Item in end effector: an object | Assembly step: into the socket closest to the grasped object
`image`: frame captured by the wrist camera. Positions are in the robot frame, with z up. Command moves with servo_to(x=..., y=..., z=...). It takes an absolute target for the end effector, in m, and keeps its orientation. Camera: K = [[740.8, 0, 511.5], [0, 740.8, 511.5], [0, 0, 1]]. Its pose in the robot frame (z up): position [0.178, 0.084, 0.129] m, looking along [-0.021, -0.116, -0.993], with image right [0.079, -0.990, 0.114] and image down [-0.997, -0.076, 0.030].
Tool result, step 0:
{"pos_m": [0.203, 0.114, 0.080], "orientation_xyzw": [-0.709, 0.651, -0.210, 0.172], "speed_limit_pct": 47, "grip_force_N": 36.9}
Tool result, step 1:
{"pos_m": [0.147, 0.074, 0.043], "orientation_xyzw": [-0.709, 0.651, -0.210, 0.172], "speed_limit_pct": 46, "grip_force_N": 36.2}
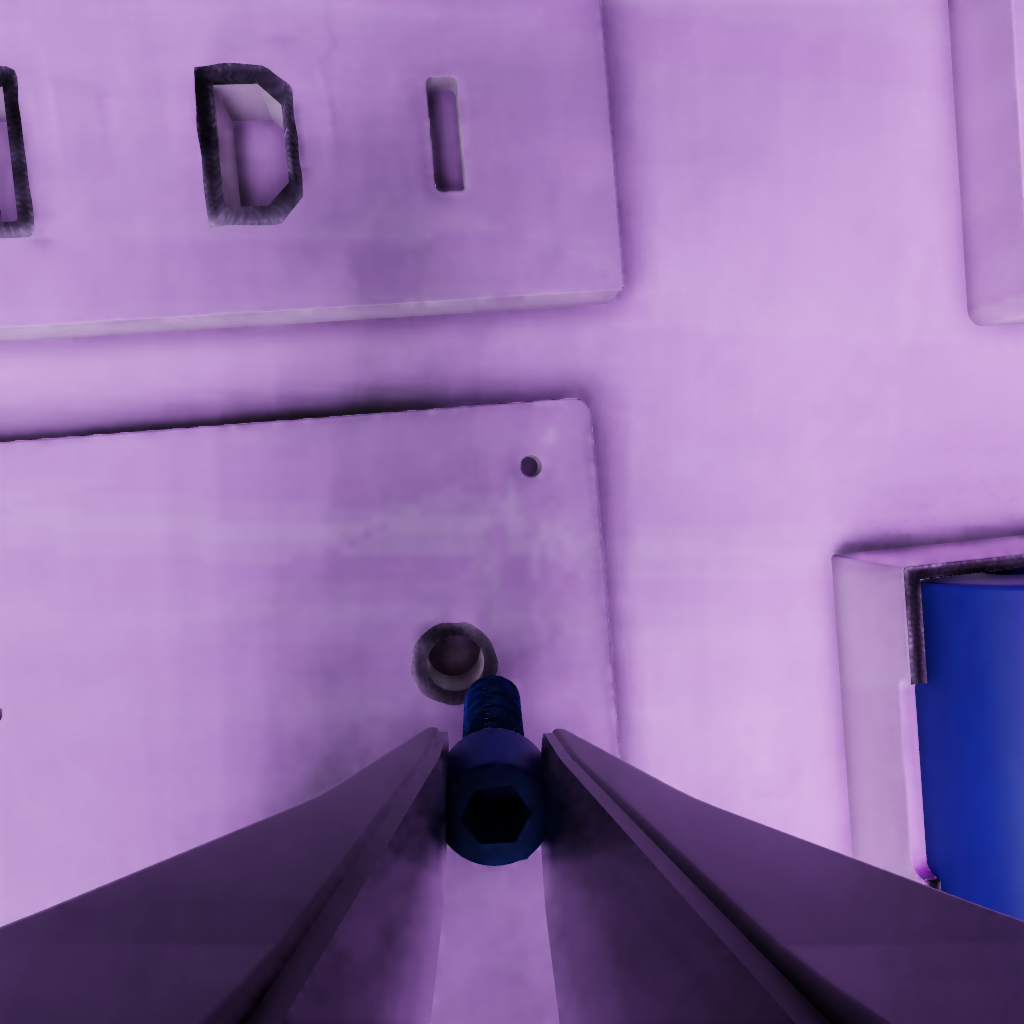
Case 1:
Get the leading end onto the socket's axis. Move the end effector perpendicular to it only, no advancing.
servo_to(x=0.150, y=0.079, z=0.043)
